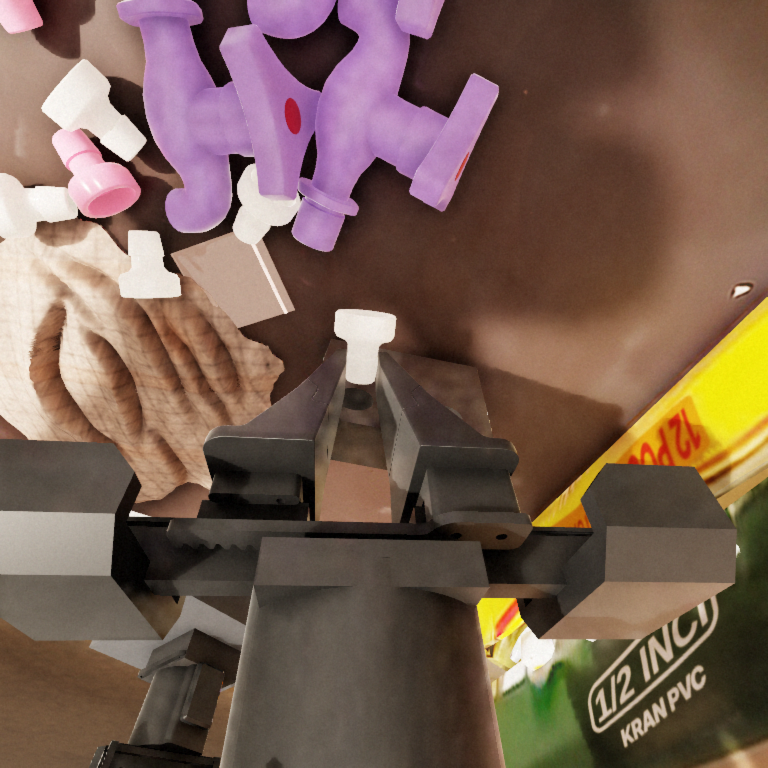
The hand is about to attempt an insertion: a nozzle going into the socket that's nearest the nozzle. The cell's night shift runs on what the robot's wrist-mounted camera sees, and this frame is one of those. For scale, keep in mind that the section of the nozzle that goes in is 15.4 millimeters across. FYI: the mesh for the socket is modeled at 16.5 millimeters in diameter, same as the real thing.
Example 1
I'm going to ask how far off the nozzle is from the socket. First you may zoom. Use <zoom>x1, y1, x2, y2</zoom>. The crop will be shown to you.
<zoom>270, 300, 430, 460</zoom>
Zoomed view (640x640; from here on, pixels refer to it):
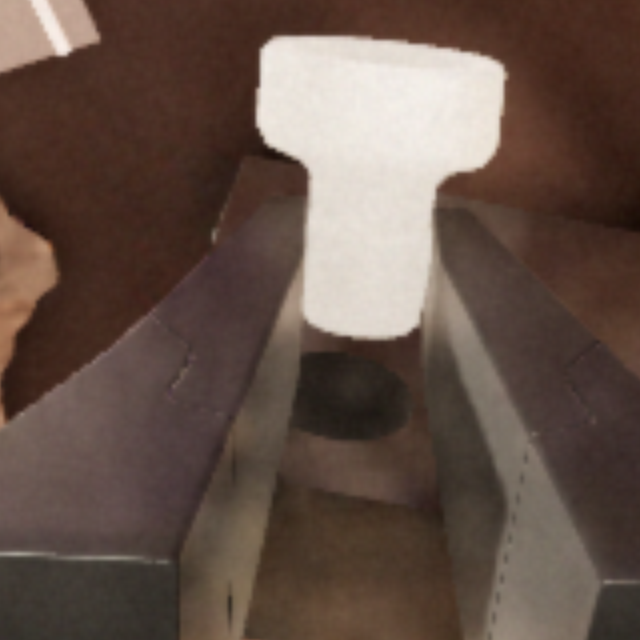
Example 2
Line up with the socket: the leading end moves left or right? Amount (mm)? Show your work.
Leading end at (360, 322), socket at (338, 394)
Gap along the axis ≈ 9.4 mm
Pushed straight in, it lands at (346, 395)
Its miss has a component of 8.0 px right
Scale that way ≈ 9.26 px/mm
Offset = 8.0 / 9.26 = 0.9 mm
Answer: left, 0.9 mm
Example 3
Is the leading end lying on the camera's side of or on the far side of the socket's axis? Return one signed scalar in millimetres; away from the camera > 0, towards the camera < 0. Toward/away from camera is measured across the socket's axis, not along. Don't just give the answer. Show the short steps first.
Leading end at (360, 322), socket at (338, 394)
Gap along the axis ≈ 9.4 mm
Pushed straight in, it lands at (346, 395)
Its miss has a component of 0.7 px away from the camera
Scale that way ≈ 5.25 px/mm
Offset = 0.7 / 5.25 = 0.1 mm
Answer: 0.1
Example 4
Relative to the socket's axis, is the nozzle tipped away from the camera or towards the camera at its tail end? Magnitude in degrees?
away, 17°
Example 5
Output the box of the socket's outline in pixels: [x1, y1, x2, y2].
[262, 351, 414, 441]
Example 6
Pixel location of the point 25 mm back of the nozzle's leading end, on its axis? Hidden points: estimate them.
(382, 85)
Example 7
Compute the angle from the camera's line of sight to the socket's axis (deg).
55°
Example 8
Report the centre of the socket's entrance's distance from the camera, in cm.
18.4 cm
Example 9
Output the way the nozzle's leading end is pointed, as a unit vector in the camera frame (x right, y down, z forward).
[-0.10, 0.96, 0.27]
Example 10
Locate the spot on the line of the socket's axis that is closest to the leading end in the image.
(352, 321)
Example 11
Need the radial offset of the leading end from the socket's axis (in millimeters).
0.9 mm
